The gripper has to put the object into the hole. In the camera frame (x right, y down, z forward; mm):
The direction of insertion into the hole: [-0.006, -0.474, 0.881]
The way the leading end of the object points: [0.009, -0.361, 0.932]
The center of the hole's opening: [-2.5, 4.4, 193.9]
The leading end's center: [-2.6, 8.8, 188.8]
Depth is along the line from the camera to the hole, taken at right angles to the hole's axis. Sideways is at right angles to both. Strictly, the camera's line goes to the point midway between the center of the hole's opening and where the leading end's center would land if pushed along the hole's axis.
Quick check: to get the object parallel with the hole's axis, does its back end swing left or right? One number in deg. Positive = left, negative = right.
-1

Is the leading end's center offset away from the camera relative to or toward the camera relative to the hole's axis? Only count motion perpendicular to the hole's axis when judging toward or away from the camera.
away

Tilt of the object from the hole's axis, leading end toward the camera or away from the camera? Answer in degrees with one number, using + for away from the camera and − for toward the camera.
+7
